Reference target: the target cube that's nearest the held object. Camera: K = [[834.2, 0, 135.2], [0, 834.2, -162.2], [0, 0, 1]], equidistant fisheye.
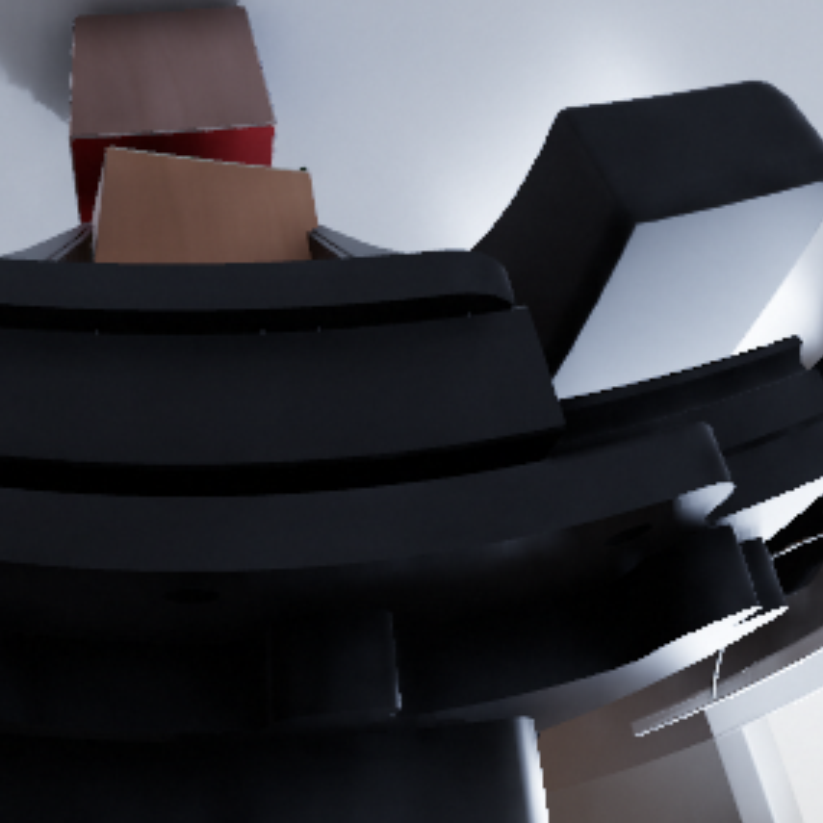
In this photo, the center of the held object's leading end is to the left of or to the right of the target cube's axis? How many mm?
Right, 2.7 mm
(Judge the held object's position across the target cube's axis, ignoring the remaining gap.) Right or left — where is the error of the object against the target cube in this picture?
Right
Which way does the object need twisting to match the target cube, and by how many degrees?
Counterclockwise, 11°
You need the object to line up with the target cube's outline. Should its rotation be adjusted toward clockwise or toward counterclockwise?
It should be adjusted toward counterclockwise.
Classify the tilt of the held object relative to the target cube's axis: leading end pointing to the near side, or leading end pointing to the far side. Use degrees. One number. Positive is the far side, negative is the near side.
1
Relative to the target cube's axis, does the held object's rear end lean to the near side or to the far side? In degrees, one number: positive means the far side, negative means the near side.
-1
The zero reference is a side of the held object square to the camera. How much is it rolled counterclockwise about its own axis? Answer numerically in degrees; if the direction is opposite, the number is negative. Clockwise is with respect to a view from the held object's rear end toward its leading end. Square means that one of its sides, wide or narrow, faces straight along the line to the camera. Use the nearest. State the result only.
-11
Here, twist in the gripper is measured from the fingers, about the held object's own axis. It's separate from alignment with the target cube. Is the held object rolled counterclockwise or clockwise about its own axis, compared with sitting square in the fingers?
Clockwise
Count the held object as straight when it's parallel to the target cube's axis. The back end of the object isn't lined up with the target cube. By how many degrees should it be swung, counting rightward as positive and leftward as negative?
+5°
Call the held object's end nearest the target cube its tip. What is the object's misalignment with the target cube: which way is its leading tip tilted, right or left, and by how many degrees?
Right, 5 degrees
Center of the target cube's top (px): (174, 200)
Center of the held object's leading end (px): (190, 221)
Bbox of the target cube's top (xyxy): [66, 122, 278, 265]
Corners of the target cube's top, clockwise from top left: (66, 136), (278, 122), (266, 252), (84, 265)
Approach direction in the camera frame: [-0.04, -0.39, 0.92]
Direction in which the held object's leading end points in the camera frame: [0.05, -0.39, 0.92]
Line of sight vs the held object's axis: 49 deg
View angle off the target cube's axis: 48 deg
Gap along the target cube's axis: 6.3 mm
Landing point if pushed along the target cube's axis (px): (187, 198)
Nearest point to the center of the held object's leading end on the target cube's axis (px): (177, 223)
